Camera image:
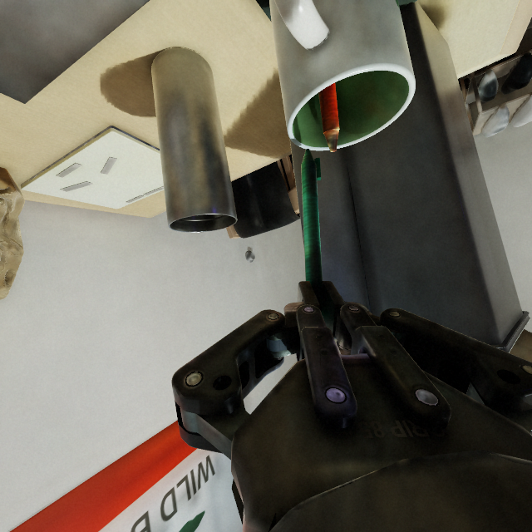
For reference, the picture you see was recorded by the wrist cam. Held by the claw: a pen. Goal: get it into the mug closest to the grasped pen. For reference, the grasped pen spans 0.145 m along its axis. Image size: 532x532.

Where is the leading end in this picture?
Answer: (307, 149)
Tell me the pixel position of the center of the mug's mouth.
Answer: (346, 118)
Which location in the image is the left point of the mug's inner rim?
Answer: (292, 136)
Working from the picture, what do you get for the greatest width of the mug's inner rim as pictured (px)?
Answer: 126
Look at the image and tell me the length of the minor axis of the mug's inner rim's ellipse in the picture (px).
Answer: 62
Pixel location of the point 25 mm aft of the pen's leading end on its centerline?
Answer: (309, 177)
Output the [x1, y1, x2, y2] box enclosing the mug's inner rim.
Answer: [291, 71, 410, 149]
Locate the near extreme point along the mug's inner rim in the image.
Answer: (346, 78)
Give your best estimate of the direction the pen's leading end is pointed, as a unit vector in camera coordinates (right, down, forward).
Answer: [0.00, -0.97, 0.25]
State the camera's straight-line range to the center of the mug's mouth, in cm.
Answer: 21.2 cm
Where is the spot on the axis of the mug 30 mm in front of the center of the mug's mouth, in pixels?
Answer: (354, 159)
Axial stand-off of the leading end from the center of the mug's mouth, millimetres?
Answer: 5.8 mm
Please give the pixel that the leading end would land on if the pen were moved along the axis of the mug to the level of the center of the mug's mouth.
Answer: (306, 142)
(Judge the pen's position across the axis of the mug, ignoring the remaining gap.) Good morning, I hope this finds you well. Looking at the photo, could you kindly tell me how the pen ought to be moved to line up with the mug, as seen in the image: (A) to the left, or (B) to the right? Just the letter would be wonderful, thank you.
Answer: B
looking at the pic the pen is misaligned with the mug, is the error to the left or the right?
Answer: to the left
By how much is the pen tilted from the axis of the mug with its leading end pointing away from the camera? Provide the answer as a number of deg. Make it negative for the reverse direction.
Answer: 13
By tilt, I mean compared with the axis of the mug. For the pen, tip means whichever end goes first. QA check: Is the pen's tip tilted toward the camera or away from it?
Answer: The tip is tilted 13° away from the camera.
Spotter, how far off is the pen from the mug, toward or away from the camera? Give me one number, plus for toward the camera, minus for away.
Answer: -14.9 mm
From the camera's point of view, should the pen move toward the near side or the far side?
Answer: Toward the near side.
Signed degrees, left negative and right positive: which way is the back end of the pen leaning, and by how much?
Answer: -5°
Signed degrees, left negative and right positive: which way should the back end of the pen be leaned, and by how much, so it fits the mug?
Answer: +5°
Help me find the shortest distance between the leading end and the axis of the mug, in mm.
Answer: 34.8
